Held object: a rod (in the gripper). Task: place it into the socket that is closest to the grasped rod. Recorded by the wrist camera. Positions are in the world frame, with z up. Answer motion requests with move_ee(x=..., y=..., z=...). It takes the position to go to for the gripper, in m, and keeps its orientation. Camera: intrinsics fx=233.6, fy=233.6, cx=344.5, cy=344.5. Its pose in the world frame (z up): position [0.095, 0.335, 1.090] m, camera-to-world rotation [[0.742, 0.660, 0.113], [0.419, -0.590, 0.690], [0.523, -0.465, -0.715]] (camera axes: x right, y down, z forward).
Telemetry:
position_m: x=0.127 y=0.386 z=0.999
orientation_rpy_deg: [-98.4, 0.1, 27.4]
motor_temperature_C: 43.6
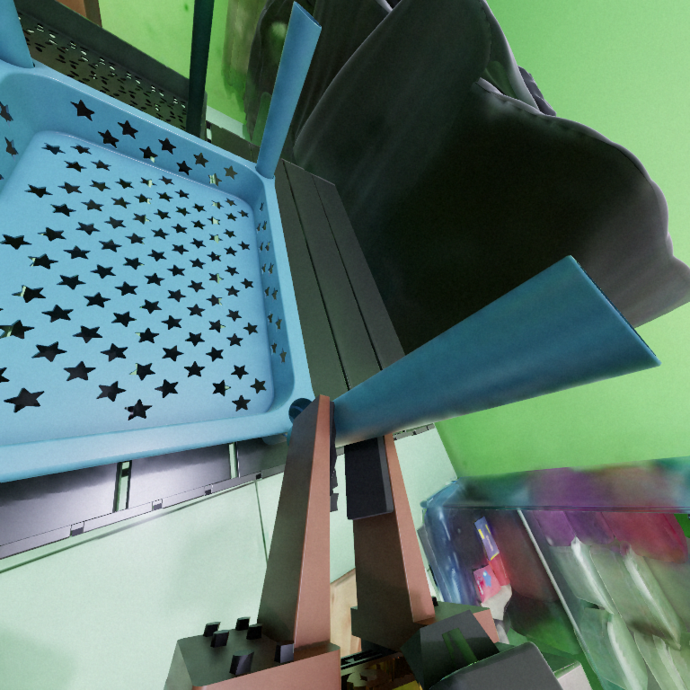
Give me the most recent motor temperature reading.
43.6 C
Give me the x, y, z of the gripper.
x=0.127 y=0.386 z=0.999
